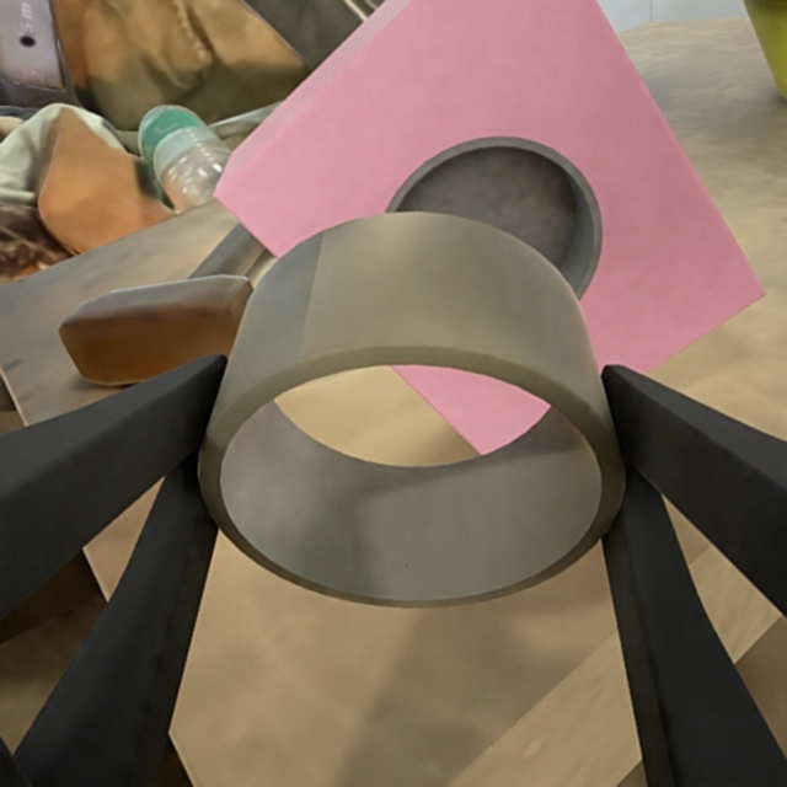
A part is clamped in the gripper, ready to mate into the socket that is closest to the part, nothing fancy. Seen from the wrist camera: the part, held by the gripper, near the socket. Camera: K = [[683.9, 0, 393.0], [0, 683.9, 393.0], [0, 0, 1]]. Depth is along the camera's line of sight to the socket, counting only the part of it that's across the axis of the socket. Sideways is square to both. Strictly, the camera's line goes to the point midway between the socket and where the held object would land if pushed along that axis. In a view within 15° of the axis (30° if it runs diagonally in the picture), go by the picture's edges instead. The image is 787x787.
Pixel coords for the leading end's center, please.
[412, 365]

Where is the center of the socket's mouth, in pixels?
[489, 255]

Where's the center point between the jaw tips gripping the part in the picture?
[412, 395]

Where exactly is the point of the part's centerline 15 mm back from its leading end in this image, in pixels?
[410, 433]

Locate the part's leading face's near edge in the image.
[342, 220]

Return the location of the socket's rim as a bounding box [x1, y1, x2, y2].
[383, 145, 593, 346]

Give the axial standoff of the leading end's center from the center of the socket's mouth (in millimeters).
80

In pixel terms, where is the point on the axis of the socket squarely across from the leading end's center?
[575, 430]

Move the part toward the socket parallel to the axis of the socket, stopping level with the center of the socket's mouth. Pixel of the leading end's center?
[382, 204]

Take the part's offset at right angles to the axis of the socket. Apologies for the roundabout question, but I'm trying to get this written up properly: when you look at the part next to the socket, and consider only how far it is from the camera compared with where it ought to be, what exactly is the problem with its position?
It's too close to the camera

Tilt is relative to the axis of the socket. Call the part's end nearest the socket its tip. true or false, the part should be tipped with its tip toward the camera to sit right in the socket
false

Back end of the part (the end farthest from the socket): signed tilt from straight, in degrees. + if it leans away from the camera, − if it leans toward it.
7.4°

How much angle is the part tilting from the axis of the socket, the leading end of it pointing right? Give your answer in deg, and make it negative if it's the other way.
9.4

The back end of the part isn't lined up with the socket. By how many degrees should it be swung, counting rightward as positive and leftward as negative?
+9.4°
